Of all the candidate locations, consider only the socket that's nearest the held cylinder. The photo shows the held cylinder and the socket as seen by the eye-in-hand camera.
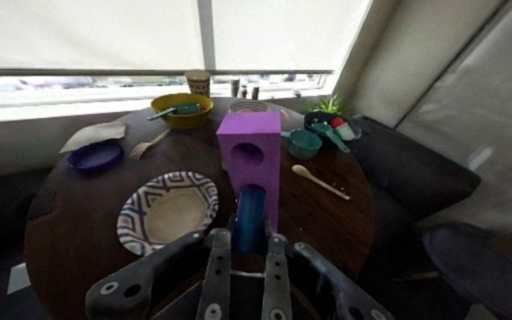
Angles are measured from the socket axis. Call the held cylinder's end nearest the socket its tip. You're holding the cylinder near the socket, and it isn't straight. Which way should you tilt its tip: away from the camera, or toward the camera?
away
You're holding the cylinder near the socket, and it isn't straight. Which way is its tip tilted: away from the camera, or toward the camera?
toward
